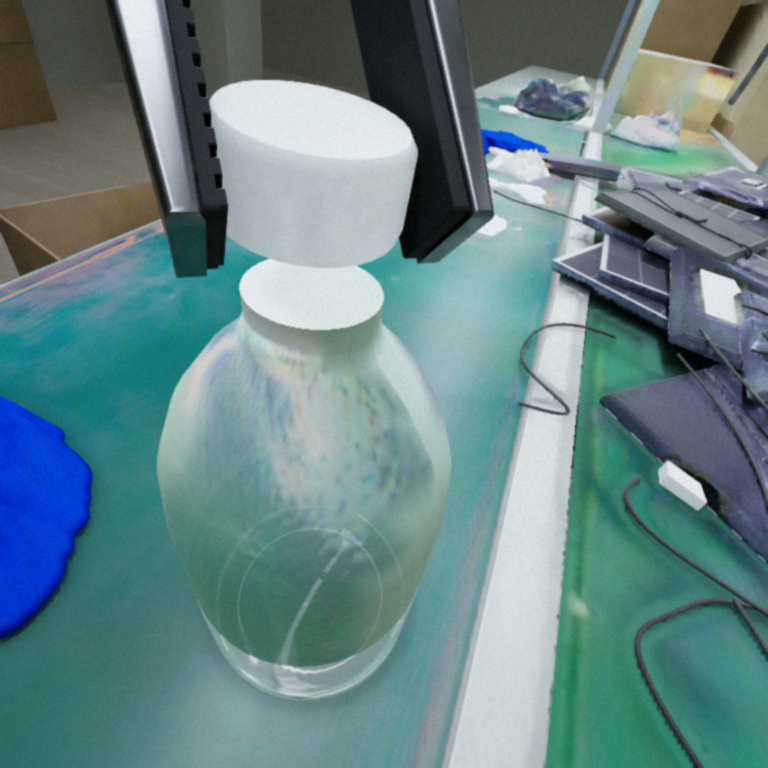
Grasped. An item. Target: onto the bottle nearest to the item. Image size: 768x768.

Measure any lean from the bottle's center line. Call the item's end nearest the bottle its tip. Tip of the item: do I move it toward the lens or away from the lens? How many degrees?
Toward the lens, 6°
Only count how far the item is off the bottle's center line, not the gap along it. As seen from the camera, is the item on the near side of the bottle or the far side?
far
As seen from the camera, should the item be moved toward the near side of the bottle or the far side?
near
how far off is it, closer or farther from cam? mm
farther, 1.6 mm
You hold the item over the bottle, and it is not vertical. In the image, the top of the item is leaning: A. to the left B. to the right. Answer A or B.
B
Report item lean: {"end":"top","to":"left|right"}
{"end":"top","to":"right"}
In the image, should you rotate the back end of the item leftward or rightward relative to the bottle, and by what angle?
Leftward, 2°
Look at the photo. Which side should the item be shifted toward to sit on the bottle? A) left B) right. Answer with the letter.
B
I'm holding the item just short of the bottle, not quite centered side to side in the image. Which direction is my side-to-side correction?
Rightward.
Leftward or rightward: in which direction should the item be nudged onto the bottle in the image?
Rightward
